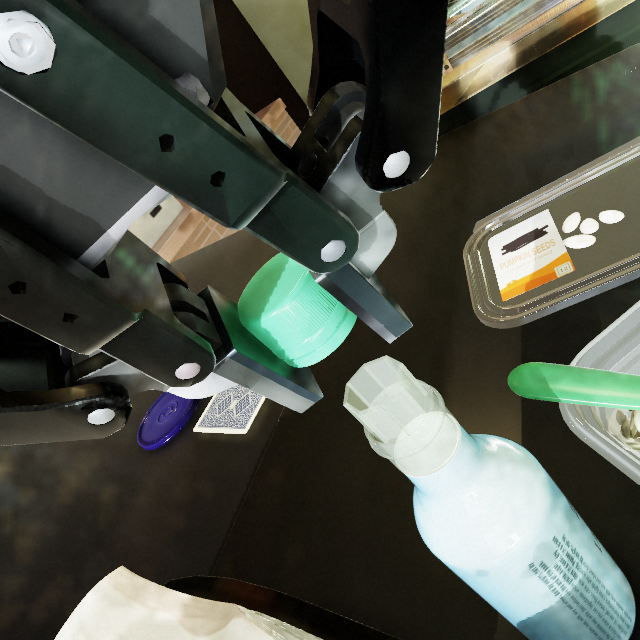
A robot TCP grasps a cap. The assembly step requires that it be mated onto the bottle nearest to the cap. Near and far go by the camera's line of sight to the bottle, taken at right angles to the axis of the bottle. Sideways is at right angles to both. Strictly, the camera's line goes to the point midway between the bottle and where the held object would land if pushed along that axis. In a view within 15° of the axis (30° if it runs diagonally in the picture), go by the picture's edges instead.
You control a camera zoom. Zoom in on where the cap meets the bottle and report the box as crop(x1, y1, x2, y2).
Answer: crop(210, 230, 480, 500)
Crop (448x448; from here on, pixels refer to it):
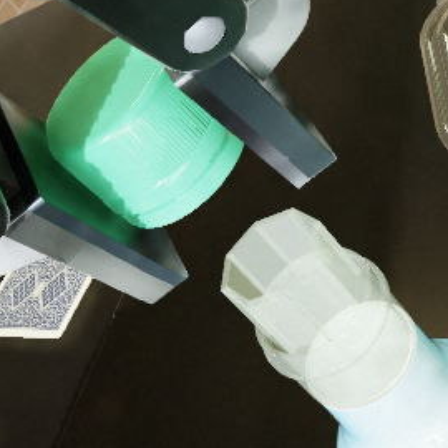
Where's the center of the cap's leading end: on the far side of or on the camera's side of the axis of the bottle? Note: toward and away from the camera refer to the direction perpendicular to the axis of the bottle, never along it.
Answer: Camera's side
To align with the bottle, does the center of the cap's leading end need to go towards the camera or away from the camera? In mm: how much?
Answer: Away, 2 mm
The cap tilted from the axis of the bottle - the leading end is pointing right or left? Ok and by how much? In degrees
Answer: Right, 3°
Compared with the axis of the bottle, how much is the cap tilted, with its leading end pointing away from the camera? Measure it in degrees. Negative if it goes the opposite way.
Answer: +1
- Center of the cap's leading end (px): [183, 161]
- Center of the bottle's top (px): [269, 256]
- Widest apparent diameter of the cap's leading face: 162 px
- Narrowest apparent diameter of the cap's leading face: 83 px
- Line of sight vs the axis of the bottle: 52°
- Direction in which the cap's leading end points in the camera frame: [0.63, 0.60, 0.50]
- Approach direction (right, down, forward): [0.59, 0.65, 0.48]
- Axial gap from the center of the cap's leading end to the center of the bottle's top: 26 mm
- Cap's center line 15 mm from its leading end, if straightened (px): [122, 95]
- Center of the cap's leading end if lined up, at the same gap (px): [178, 158]
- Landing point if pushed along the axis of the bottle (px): [274, 260]
